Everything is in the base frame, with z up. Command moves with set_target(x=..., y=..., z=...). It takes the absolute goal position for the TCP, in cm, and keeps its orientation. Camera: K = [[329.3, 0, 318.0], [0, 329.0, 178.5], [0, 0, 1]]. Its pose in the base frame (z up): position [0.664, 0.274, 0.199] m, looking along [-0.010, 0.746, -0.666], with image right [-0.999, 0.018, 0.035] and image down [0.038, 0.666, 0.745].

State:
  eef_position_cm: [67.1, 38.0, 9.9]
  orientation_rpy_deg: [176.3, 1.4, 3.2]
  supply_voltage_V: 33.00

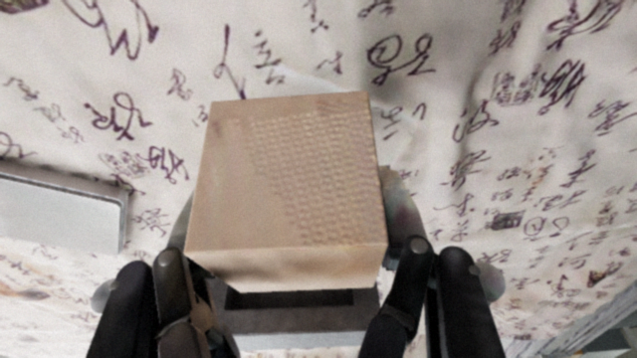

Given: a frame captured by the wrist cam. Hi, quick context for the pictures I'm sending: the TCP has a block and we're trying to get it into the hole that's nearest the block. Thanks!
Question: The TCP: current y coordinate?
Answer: 38.0 cm

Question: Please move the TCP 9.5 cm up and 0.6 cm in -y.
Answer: set_target(x=67.1, y=37.4, z=19.4)

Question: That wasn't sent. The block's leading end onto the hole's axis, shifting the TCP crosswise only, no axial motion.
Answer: set_target(x=67.9, y=38.0, z=10.0)
